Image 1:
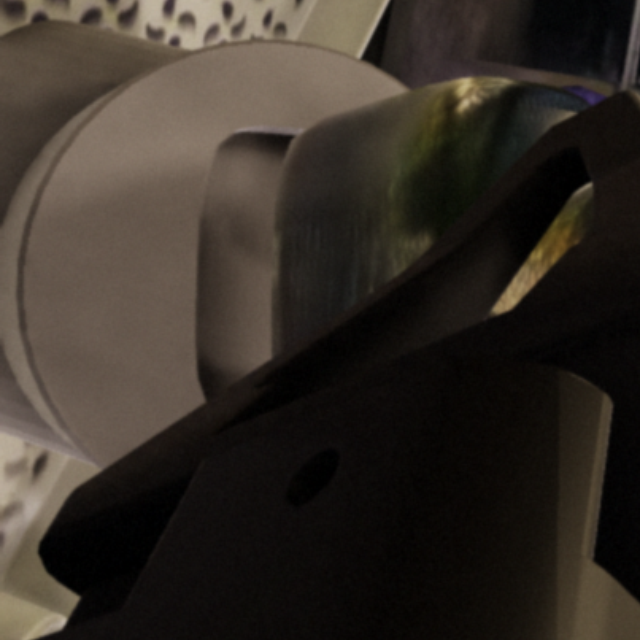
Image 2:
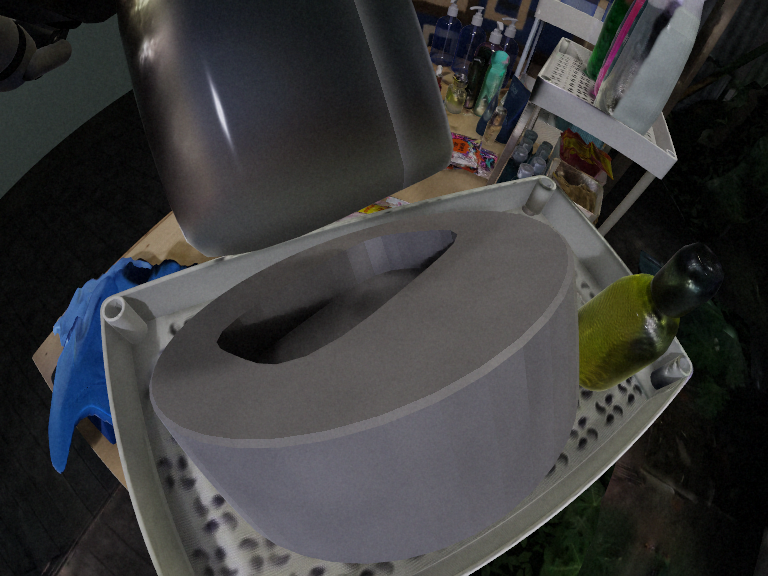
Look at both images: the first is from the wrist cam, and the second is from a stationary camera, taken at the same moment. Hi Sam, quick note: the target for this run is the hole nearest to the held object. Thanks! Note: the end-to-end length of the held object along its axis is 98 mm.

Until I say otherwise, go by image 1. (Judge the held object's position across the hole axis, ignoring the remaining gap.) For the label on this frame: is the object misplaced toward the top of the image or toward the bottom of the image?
Top
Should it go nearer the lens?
Yes
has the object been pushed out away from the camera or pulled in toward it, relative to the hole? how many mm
pushed out away from the camera, 6.2 mm
